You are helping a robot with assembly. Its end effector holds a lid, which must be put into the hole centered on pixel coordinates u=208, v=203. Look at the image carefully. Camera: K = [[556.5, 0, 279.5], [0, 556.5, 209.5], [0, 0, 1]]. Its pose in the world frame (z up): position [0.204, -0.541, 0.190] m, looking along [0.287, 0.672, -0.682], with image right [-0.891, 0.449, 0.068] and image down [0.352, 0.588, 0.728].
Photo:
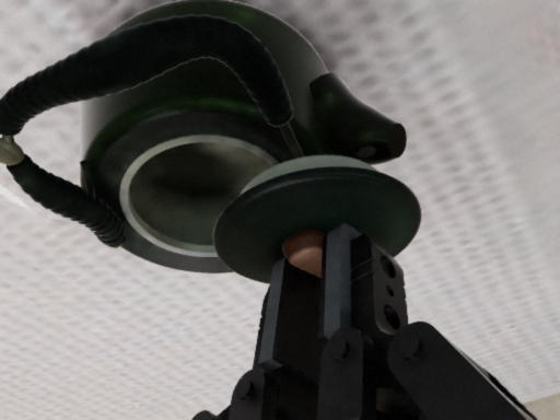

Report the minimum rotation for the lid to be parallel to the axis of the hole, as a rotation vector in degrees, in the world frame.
[9, -2, 0]
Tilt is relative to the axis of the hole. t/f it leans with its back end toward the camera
false
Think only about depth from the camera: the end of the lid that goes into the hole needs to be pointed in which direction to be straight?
Away from the camera
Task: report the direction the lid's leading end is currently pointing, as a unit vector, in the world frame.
[-0.04, -0.15, -0.99]
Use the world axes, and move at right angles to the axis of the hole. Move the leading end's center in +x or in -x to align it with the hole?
+x
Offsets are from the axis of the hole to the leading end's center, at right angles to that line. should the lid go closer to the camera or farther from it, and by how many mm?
farther from the camera, 13 mm
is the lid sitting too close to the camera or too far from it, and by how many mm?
too close to the camera, 13 mm
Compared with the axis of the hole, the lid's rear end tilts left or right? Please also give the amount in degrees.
right, 2.0°
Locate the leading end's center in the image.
(311, 202)
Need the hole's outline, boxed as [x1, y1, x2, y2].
[128, 142, 287, 253]
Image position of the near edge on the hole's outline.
(199, 142)
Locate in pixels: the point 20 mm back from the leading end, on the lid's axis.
(321, 258)
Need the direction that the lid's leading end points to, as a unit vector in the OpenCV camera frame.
[-0.10, -0.82, 0.56]
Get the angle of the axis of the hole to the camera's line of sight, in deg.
46.1°
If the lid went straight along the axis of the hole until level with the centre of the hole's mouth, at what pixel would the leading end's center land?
(307, 169)
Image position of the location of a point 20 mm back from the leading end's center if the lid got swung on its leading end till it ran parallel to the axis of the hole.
(319, 253)
